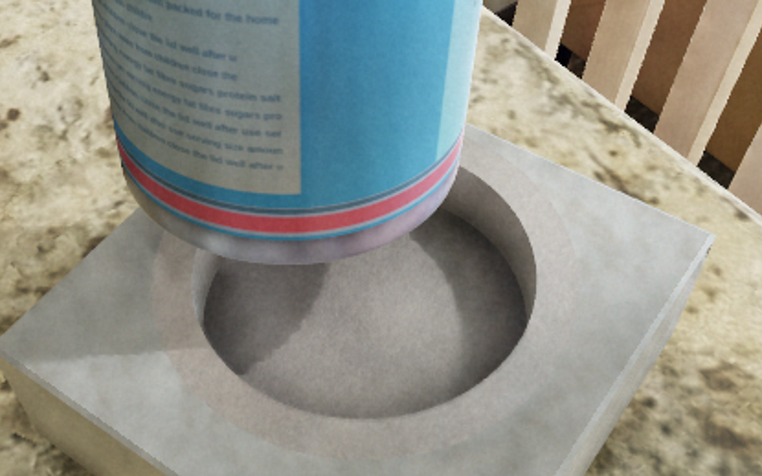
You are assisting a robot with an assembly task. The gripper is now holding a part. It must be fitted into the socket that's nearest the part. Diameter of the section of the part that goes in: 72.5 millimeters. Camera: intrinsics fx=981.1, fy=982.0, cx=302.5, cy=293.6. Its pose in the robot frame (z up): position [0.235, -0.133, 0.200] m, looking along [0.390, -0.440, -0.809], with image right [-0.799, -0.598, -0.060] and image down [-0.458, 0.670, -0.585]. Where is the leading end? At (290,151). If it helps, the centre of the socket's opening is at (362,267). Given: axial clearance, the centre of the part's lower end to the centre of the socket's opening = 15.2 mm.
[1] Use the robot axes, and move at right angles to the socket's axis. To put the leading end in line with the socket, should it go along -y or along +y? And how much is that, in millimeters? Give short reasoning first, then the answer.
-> Move right ≈ 13.9 mm, along [-0.78, -0.63, 0.00]
Move to the far side ≈ -21.0 mm, along [0.63, -0.78, 0.00]
y: 13.9 × -0.63 + -21.0 × -0.78 = 7.6 mm
So: +y, 7.6 mm
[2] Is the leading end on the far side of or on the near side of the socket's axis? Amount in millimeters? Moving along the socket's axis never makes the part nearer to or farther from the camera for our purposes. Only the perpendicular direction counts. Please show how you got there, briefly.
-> Leading end at (290,151), socket at (362,267)
Gap along the axis ≈ 15.2 mm
Pushed straight in, it lands at (295,198)
Its miss has a component of 72.9 px to the far side
Scale that way ≈ 3.47 px/mm
Offset = 72.9 / 3.47 = 21.0 mm
So: Far side, 21.0 mm
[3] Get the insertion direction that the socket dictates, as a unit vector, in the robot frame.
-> [0.00, 0.00, -1.00]
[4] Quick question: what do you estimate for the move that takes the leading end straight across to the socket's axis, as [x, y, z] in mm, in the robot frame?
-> [-24.0, 7.7, 0.0]
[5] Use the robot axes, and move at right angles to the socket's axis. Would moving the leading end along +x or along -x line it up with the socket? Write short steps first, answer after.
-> Move right ≈ 13.9 mm, along [-0.78, -0.63, 0.00]
Move to the far side ≈ -21.0 mm, along [0.63, -0.78, 0.00]
x: 13.9 × -0.78 + -21.0 × 0.63 = -24.1 mm
So: -x
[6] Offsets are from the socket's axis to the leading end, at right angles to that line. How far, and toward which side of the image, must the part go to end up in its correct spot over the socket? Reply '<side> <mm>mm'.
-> right 13.9mm
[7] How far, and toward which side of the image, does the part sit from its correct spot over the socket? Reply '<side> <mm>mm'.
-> left 13.9mm
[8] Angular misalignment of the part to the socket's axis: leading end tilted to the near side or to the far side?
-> Near side
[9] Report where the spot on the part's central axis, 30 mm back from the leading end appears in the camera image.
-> (288,29)
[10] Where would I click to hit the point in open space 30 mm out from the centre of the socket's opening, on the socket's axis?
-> (360,172)
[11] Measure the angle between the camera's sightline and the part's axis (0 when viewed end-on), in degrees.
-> 52 deg
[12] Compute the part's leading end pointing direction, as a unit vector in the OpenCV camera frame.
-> [0.01, 0.69, 0.73]
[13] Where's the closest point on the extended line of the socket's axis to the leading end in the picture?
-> (361,222)
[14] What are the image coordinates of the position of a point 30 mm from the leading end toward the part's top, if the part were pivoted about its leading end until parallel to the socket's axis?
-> (279,42)
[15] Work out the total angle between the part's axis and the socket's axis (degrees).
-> 8 deg
